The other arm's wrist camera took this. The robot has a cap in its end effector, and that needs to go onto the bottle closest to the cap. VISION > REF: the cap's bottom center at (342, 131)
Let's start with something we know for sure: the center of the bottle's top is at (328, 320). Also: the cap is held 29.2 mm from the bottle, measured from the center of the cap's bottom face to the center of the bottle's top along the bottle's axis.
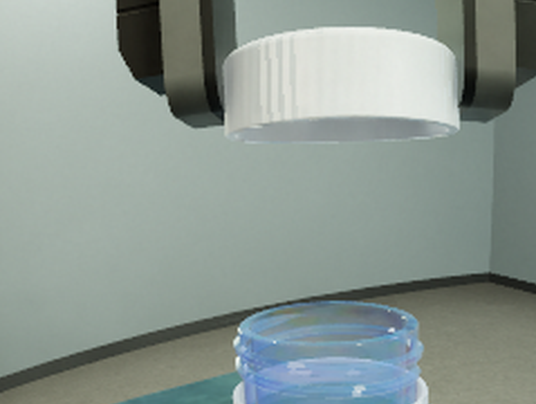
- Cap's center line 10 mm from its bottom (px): (339, 65)
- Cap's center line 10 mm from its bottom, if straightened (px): (340, 64)
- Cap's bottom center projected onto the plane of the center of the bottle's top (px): (347, 324)
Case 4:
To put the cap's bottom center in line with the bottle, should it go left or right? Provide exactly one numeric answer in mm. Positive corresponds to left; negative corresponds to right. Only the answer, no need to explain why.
2.9
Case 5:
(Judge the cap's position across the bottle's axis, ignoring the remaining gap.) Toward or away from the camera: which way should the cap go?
Away from the camera
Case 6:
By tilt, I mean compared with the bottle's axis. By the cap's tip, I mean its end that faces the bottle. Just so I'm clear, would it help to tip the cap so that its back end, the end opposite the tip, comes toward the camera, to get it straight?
Yes
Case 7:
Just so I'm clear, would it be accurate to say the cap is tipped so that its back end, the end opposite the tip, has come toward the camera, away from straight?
No
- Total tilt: 4.5°
